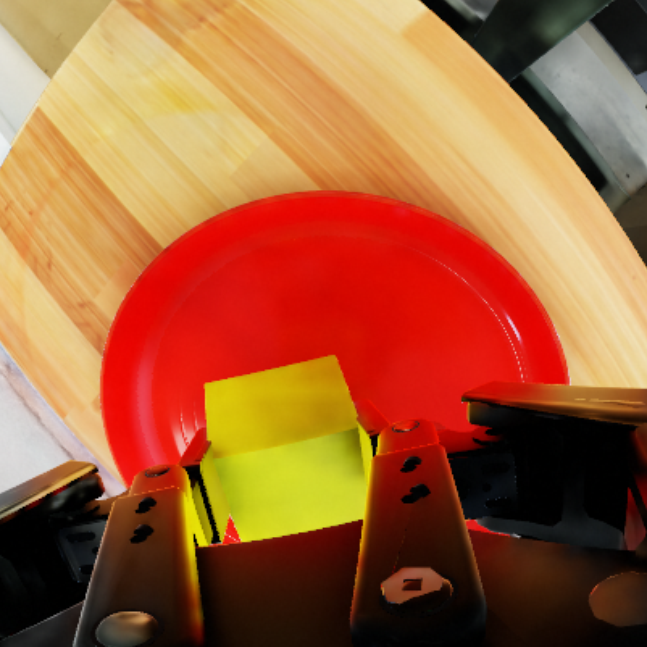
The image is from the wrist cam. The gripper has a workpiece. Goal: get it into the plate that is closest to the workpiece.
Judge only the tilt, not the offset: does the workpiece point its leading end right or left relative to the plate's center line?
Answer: left

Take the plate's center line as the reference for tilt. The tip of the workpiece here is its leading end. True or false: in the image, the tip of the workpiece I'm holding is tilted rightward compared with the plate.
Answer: False

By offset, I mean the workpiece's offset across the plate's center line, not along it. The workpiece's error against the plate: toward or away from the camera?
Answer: Toward

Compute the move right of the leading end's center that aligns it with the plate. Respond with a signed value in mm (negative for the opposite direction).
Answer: +16

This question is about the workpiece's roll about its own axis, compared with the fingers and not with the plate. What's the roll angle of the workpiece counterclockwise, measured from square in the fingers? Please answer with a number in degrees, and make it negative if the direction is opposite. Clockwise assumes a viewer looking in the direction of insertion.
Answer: 0

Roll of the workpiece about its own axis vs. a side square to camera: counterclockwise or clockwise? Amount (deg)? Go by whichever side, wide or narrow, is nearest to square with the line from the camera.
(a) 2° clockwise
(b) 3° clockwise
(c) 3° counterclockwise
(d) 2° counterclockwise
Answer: c
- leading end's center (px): (282, 422)
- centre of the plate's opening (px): (322, 456)
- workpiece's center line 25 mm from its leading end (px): (291, 472)
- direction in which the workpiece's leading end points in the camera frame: [-0.09, -0.27, 0.96]
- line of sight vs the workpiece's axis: 34°
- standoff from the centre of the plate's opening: 13 mm
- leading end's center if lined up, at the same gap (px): (317, 477)
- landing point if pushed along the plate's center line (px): (291, 403)
